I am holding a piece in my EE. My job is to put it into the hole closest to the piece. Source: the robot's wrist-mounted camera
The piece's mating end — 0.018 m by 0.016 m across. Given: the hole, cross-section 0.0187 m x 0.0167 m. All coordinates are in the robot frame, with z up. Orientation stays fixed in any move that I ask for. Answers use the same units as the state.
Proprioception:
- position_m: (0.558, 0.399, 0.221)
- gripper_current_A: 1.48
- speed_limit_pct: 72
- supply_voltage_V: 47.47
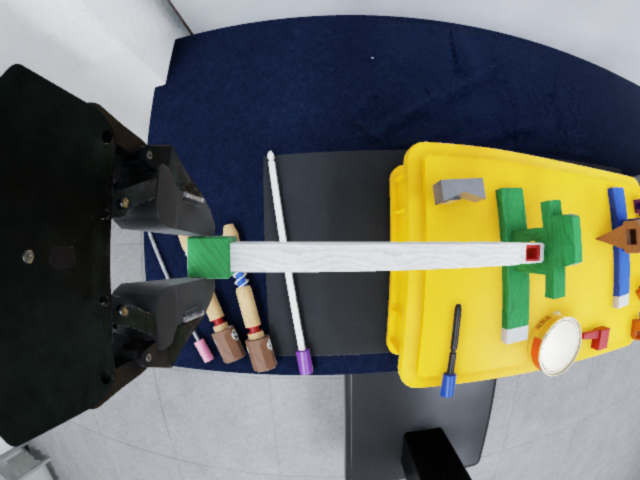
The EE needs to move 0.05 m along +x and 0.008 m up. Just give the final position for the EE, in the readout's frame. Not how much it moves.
(0.608, 0.399, 0.229)
